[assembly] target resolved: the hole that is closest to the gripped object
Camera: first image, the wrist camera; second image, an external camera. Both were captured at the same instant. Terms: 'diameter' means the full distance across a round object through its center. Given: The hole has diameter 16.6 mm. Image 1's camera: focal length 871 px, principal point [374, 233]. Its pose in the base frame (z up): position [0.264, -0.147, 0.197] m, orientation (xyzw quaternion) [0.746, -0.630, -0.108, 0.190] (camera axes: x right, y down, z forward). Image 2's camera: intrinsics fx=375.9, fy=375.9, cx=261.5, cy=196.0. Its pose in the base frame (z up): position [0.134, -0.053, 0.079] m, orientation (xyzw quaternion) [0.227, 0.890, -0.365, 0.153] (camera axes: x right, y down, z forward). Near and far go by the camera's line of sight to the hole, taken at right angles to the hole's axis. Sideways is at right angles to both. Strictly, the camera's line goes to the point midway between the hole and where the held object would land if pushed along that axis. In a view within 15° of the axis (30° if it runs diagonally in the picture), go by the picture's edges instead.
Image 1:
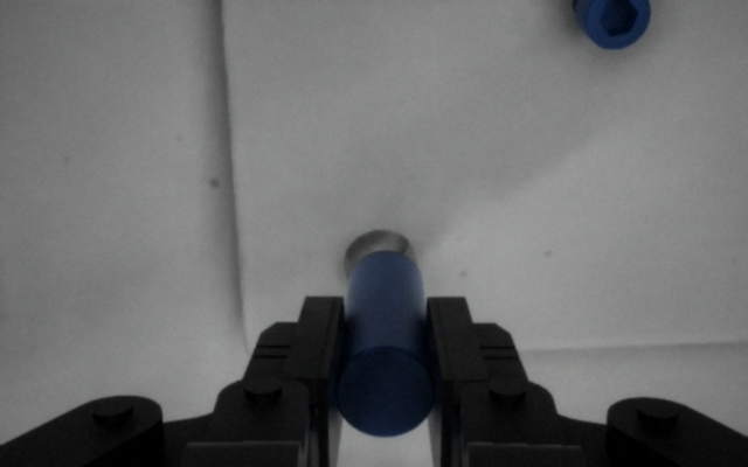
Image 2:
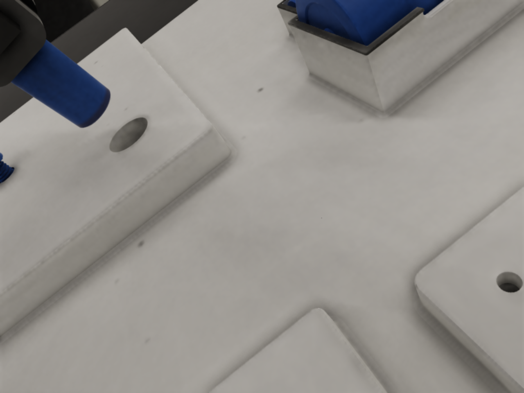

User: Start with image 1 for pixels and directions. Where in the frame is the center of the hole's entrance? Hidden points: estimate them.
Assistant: [380, 263]
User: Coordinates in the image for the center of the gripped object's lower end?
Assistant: [385, 285]
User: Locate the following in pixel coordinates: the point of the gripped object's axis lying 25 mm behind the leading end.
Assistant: [385, 331]
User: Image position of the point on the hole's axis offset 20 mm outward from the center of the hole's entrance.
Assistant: [388, 307]
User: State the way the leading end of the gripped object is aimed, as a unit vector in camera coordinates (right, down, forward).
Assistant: [0.01, -0.28, 0.96]
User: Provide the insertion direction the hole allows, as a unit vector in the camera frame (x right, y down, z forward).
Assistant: [-0.08, -0.42, 0.90]
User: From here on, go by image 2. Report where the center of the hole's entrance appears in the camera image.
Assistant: [128, 134]
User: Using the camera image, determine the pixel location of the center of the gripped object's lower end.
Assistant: [94, 108]
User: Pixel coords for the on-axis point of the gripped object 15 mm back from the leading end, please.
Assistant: [53, 78]
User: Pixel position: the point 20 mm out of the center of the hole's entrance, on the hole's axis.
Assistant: [86, 91]
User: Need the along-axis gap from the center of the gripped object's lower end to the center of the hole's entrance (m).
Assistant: 0.0141
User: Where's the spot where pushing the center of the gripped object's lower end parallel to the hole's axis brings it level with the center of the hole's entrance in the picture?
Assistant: [123, 137]
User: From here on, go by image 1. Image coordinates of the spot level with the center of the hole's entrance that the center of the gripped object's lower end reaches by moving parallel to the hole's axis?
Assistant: [380, 255]
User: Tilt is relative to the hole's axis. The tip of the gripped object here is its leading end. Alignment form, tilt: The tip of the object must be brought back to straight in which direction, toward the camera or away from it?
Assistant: The tip must be brought back 9° toward the camera.
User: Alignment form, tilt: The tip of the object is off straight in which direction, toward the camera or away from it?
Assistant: The tip is off straight by 9° away from the camera.
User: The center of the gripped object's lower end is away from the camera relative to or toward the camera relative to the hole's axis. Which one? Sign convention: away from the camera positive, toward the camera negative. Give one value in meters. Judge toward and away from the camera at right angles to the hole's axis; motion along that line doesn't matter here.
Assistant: -0.0019
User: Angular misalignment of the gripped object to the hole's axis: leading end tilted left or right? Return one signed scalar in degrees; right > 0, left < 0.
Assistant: 4
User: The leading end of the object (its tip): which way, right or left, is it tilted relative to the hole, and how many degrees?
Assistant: Right, 4°
